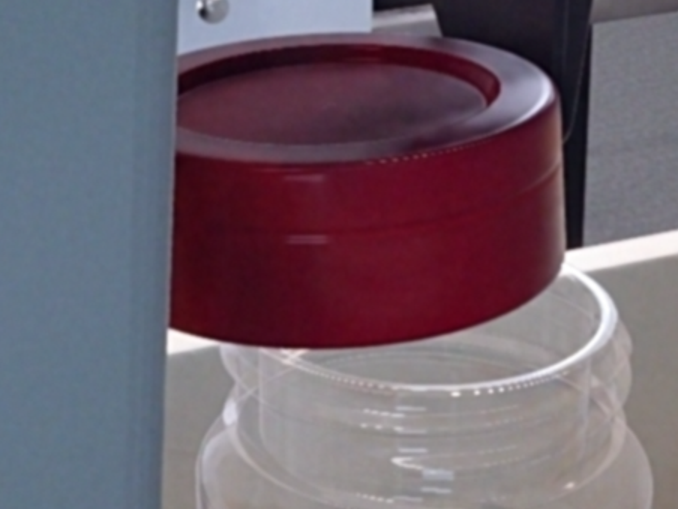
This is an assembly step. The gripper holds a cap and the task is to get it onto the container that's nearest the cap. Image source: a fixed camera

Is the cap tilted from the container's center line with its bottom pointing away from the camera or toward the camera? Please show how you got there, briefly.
If it were straight, the cap would be seen about 66° from end-on
It's seen about 69° from end-on
Its upper end leans 69 - 66 = 3° away from the camera, so its bottom points toward the camera
So: toward

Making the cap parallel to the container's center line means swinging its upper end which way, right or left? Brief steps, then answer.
Bottom at (332, 257)
10 mm back along its center line: (328, 159)
If it were straight, that would be at (332, 160)
The difference has a component of 4.2 px left
At about 10.49 px/mm, that's 4.2 / 10.49 = 0.4 mm
Its upper end leans asin(0.4 / 10) = 2° that way, so its bottom points right
So: right

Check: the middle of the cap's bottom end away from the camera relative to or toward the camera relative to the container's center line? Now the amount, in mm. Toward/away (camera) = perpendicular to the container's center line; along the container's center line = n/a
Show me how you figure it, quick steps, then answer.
Bottom at (332, 257), container at (426, 305)
Gap along the axis ≈ 4.1 mm
Pushed straight on, it lands at (332, 295)
Its miss has a component of 8.5 px away from the camera
Scale that way ≈ 4.33 px/mm
Offset = 8.5 / 4.33 = 2.0 mm
So: 2.0 mm away
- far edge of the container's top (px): (422, 231)
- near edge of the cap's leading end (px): (325, 352)
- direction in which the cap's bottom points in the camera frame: [0.06, 0.95, 0.30]
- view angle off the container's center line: 65°
